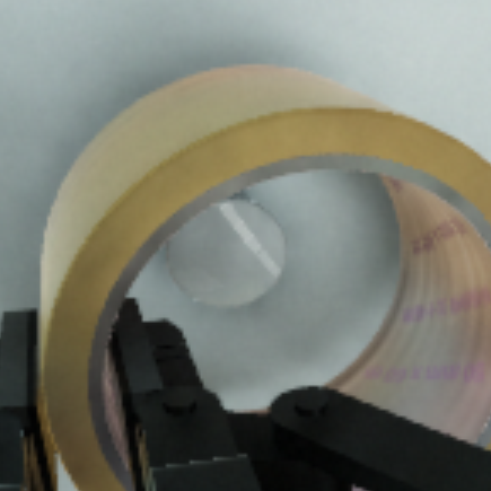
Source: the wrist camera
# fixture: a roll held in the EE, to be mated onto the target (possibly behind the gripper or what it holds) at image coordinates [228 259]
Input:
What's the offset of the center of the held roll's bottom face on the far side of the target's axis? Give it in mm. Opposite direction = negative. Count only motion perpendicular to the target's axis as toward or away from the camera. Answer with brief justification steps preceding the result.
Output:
Leading end at [249, 269], target at [228, 259]
Gap along the axis ≈ 8.1 mm
Pushed straight on, it lands at [245, 253]
Its miss has a component of 1.8 px nearer to the camera
Scale that way ≈ 3.71 px/mm
Offset = 1.8 / 3.71 = 0.5 mm
Answer: -0.5
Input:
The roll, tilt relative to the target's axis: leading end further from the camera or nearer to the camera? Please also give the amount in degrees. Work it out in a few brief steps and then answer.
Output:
Leading end at [249, 269]
50 mm back along its center line: [310, 361]
If it were straight, that would be at [286, 392]
The difference has a component of 21.6 px nearer to the camera
At about 4.42 px/mm, that's 21.6 / 4.42 = 4.9 mm
Its back end leans asin(4.9 / 50) = 6° that way, so its leading end points further from the camera
Answer: further, 6 degrees
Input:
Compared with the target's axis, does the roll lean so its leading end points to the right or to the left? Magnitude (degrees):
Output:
left, 6 degrees
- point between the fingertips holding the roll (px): [77, 366]
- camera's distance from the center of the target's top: 21.6 cm
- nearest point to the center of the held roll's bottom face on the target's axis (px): [232, 275]
